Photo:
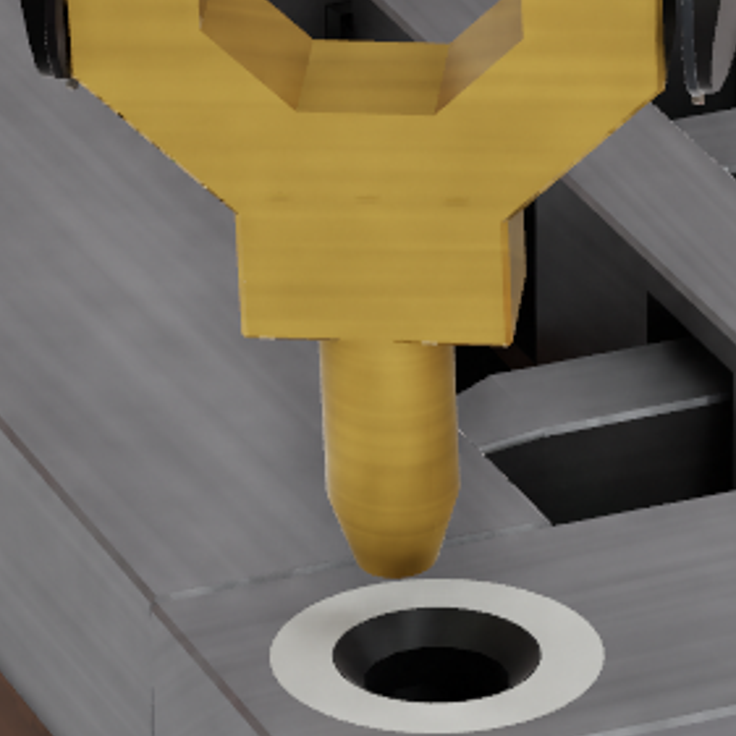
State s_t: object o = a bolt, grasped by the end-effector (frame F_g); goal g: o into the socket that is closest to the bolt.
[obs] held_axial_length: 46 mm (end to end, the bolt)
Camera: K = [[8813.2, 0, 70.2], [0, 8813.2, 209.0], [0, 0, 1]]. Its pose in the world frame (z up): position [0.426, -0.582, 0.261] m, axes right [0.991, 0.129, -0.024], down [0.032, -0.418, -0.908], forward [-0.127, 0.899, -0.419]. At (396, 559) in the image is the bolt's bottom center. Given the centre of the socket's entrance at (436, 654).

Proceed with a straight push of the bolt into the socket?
No. Tilt the bolt's rear end 8° away from the camera, pivoting on its bottom. Shift the bolt 0.002 m right and 0.003 m toward the camera. Then slide it straight in.

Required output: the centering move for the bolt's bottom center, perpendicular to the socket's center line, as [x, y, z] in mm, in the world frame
[2.0, -2.8, 0.0]

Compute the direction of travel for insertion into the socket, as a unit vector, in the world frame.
[0.00, 0.00, -1.00]

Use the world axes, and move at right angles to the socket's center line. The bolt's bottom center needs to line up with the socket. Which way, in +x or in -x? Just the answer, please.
+x

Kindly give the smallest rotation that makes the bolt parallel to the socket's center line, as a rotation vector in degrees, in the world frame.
[-8, 1, 0]
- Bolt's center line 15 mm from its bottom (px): (383, 280)
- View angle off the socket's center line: 62°
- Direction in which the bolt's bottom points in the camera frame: [0.06, 0.84, 0.53]
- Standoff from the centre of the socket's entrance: 0.003 m
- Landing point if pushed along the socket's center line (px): (397, 624)
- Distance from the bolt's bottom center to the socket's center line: 0.003 m
